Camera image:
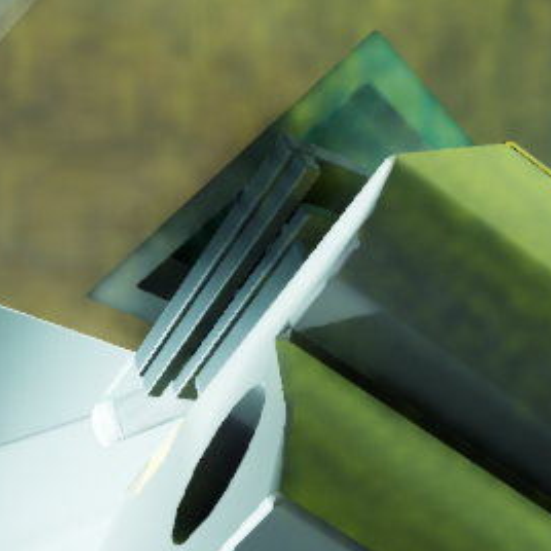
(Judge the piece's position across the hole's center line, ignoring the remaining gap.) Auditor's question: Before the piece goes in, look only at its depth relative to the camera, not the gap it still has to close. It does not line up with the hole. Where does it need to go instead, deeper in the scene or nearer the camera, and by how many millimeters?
Deeper in the scene, 2.2 mm

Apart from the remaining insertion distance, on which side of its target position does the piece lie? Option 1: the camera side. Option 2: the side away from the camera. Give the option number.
1

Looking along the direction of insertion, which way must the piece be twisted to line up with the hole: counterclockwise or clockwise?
clockwise

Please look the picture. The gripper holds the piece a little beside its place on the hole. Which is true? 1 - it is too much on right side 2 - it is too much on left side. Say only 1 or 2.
2

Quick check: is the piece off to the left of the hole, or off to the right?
It's off to the left.

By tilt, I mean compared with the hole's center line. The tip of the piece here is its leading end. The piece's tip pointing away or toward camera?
away

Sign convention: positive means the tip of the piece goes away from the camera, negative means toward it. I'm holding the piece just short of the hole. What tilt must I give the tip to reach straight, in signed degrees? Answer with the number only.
-5

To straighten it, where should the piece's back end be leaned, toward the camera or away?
It should be leaned away from the camera.
